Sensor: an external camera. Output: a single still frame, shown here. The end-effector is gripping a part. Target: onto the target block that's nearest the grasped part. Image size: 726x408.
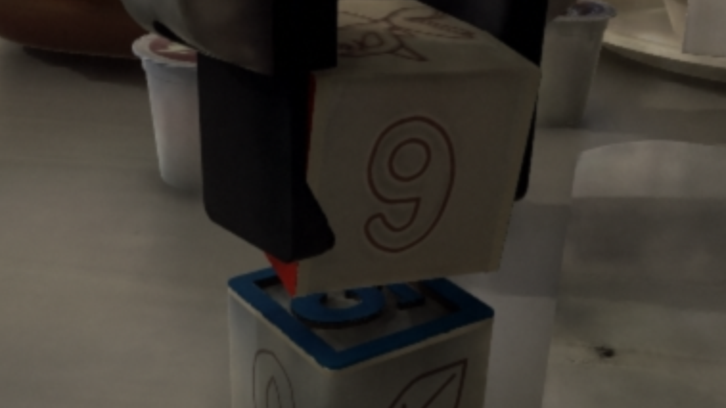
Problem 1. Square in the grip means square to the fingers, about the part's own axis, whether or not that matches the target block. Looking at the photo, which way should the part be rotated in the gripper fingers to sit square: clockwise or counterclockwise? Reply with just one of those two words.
counterclockwise

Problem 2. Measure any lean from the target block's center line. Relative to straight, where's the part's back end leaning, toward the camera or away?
It's leaning toward the camera.

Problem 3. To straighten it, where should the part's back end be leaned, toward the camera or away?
It should be leaned away from the camera.

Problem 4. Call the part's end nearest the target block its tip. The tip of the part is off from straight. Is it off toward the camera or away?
away

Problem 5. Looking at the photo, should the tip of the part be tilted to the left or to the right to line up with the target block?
To the right.

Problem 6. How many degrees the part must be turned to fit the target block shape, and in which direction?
12° counterclockwise

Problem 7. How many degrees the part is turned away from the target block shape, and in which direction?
12° clockwise

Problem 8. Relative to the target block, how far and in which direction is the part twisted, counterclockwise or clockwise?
It's twisted 12° clockwise.

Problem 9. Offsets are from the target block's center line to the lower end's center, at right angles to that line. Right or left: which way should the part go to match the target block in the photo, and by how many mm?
Right, 1 mm
